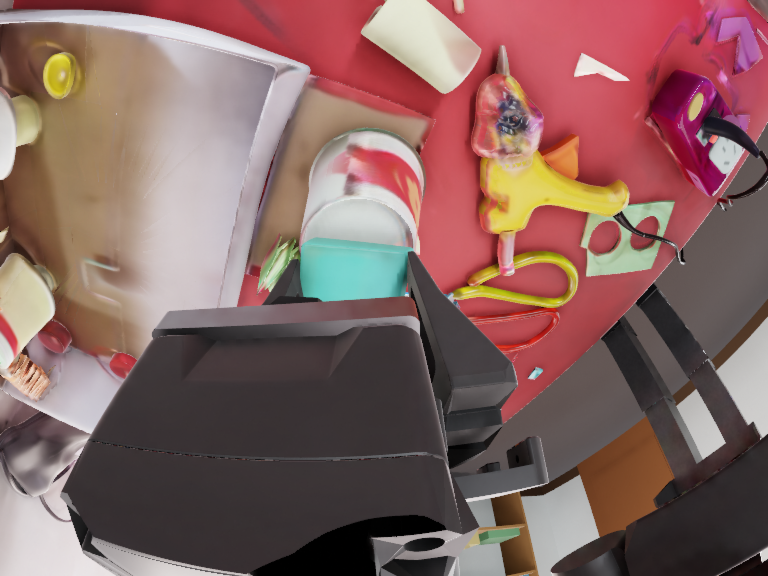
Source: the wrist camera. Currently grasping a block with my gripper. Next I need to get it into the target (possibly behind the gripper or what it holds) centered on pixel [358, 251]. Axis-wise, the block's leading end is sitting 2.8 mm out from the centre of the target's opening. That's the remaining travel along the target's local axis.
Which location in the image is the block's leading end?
(357, 280)
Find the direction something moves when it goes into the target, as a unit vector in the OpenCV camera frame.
[-0.06, -0.63, 0.77]
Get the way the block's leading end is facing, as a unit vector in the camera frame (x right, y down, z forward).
[-0.05, -0.53, 0.85]
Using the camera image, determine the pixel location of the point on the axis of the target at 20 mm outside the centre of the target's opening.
(358, 278)
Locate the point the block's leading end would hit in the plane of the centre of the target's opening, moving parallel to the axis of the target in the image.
(357, 276)
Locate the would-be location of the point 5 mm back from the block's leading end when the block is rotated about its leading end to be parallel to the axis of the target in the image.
(357, 287)
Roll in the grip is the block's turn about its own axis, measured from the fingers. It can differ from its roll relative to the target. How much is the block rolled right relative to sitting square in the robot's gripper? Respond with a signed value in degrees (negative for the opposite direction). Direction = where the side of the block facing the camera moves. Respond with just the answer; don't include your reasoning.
11
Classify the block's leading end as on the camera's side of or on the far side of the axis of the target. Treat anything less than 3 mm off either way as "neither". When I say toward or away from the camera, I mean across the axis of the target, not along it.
far side
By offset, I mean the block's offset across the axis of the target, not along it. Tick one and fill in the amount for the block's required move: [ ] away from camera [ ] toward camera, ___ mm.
Toward camera, 14.4 mm
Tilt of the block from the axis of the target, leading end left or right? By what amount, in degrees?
1 degree right
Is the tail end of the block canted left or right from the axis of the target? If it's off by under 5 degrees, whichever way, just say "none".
none
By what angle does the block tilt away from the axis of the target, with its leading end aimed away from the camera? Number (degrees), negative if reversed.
7
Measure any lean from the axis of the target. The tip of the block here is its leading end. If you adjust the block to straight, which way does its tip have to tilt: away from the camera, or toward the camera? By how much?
Toward the camera, 7 degrees
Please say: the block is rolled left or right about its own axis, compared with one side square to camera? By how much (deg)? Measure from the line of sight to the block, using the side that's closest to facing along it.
5 degrees right
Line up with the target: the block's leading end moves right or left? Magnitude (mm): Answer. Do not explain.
0.2 mm right
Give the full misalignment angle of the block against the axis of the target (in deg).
7
